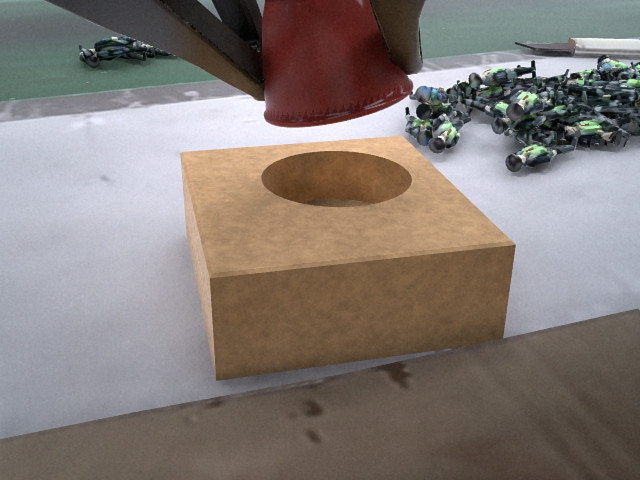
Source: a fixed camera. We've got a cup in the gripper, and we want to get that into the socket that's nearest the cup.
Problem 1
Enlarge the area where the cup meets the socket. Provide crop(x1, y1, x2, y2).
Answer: crop(160, 0, 480, 320)
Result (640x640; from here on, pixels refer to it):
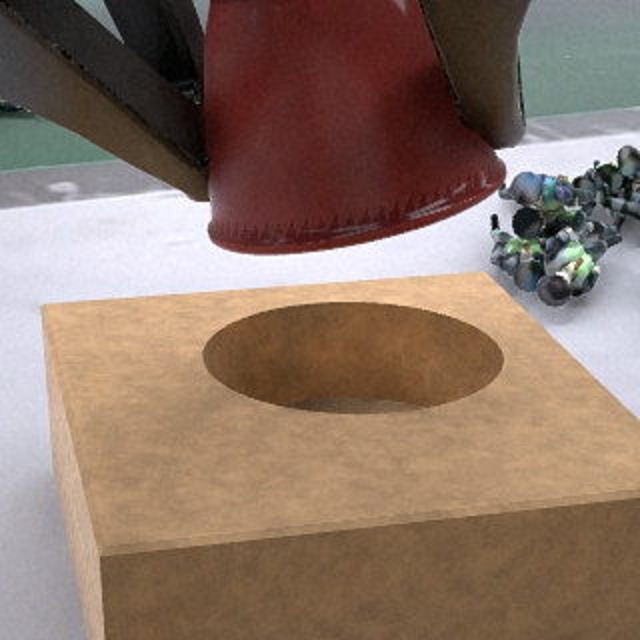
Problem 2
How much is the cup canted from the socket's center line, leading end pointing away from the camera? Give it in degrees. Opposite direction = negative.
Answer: -2
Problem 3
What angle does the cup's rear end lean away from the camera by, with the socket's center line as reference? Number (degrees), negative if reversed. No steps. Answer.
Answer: 2
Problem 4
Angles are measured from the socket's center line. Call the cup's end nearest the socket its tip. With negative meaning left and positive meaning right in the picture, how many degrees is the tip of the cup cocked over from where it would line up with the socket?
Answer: 13°
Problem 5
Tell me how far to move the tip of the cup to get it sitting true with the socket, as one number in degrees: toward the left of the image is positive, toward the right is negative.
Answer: 13°
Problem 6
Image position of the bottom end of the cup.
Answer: (357, 205)
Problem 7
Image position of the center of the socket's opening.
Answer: (352, 353)
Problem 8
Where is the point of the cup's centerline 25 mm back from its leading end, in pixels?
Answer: (315, 6)
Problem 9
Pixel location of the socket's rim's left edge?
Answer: (202, 350)
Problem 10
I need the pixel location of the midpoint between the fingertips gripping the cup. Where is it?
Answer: (353, 141)
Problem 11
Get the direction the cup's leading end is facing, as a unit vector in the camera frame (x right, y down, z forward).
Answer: [0.21, 0.89, 0.39]
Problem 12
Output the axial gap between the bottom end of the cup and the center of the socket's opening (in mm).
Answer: 20.4 mm
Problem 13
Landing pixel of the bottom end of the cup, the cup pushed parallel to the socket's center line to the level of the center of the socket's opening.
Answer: (354, 353)
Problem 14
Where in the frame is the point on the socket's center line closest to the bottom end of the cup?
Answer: (355, 204)
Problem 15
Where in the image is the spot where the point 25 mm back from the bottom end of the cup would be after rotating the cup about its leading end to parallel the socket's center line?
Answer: (361, 3)
